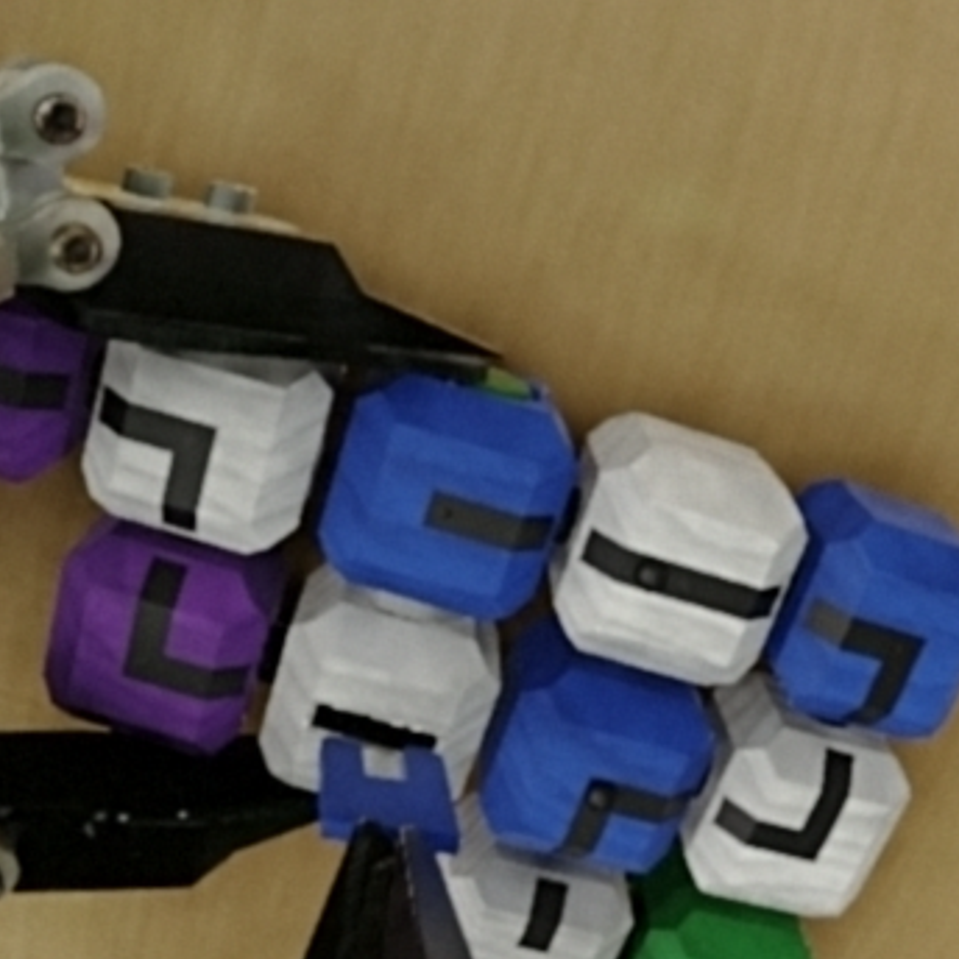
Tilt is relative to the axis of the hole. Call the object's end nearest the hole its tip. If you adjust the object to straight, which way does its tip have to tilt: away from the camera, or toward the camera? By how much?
Toward the camera, 2 degrees

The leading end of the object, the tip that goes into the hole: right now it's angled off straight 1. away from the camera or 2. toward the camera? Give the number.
1

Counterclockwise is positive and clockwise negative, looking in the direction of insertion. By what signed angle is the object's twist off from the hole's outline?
+5°

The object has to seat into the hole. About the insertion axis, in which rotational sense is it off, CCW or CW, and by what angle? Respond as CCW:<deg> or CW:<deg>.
CCW:5

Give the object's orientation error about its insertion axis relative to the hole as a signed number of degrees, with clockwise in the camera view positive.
-5°

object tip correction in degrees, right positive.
7

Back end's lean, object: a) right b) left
a

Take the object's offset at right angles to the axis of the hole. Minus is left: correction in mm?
-1 mm

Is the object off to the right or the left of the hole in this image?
The right
